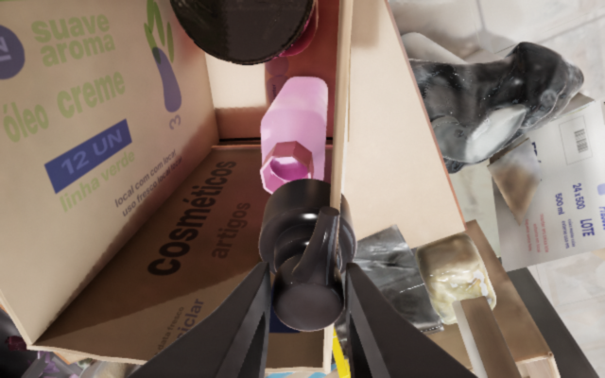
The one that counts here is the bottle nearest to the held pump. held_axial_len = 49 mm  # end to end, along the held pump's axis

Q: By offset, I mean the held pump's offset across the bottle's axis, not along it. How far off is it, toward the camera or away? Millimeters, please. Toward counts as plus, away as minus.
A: +13.8 mm
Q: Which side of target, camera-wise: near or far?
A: Near.
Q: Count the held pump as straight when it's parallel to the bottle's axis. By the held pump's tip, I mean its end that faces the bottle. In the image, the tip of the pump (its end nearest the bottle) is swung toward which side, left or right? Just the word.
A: left
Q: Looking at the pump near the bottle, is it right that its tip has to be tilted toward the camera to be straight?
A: Yes
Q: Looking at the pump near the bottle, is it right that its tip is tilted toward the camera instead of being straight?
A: No
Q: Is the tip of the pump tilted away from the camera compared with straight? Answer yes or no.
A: yes
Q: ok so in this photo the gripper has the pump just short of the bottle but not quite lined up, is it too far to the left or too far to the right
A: too far to the right
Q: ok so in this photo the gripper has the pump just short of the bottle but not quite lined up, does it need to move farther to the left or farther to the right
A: farther to the left
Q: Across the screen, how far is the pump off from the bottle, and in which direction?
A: 13.6 mm to the right
